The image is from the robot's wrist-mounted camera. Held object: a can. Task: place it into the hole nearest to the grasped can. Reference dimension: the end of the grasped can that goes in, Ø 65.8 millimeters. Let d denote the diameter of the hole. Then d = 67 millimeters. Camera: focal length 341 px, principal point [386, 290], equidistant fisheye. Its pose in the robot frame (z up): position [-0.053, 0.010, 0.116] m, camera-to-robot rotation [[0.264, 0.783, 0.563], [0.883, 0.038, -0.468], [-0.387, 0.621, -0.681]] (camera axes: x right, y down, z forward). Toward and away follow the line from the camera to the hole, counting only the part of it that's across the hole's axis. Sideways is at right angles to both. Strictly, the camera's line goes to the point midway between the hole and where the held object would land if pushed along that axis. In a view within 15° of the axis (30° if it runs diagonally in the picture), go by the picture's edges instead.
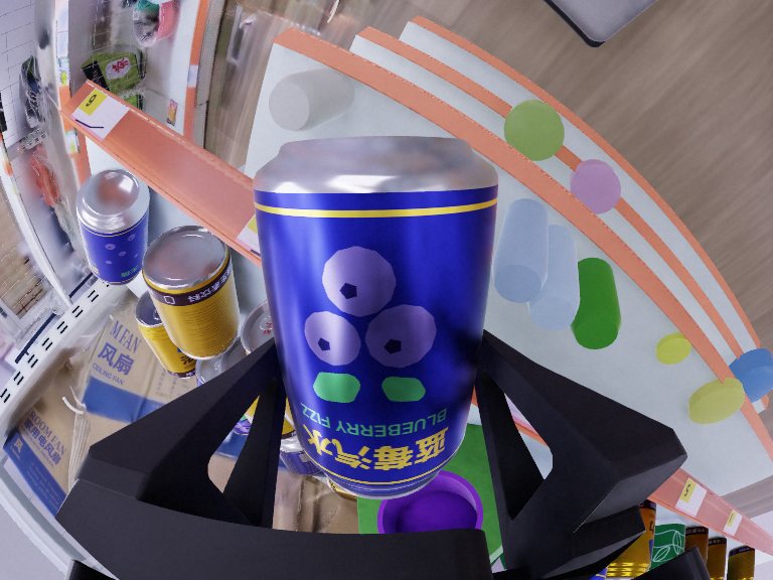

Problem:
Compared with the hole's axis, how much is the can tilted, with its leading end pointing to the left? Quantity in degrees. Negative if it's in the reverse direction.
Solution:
18

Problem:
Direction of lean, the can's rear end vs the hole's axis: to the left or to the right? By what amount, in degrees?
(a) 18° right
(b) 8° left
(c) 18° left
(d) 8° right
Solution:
a

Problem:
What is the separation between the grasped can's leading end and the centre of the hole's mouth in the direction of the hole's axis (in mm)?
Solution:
117 mm

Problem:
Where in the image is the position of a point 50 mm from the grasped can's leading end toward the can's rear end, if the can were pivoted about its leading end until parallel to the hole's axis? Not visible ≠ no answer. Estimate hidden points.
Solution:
[338, 373]

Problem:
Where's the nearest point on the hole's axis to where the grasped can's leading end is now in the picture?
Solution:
[383, 445]

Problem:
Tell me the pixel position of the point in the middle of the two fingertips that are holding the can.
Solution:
[378, 347]

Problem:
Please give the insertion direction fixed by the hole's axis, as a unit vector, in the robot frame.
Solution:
[1.00, 0.00, 0.00]

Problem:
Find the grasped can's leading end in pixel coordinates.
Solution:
[381, 446]

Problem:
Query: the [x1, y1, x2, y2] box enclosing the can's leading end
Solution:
[317, 403, 446, 500]

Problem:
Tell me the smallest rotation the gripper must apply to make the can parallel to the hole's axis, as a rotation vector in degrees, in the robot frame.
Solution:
[0, 16, 9]

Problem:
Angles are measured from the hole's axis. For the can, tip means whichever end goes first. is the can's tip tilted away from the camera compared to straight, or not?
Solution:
no

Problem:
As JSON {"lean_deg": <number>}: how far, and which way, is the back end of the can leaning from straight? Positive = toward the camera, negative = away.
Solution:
{"lean_deg": -4}

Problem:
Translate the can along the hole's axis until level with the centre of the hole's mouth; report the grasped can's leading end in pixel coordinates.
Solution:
[428, 516]

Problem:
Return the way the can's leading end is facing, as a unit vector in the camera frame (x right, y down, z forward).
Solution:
[0.01, 0.91, 0.41]

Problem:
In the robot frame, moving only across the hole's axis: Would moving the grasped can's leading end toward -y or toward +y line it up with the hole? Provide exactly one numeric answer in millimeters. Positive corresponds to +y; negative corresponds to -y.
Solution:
0

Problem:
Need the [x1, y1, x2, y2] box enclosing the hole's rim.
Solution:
[382, 474, 477, 560]

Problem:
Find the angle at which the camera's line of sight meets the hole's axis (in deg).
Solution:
18°

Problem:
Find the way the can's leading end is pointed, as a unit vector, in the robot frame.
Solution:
[0.95, -0.15, 0.28]
